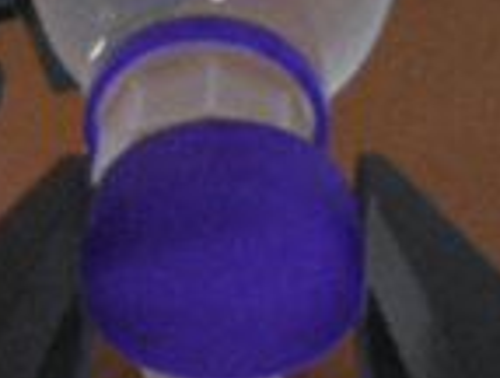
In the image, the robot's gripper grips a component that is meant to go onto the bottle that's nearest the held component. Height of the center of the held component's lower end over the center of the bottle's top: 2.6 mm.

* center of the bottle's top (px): (203, 191)
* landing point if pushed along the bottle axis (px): (223, 209)
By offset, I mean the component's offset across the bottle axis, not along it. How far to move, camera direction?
2.7 mm toward the camera.
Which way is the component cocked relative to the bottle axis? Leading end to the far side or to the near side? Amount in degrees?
2° to the far side
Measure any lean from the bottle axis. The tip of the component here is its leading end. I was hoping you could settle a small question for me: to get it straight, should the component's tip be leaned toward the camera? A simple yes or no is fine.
Yes
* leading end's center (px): (222, 225)
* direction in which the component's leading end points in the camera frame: [0.01, -0.43, 0.90]
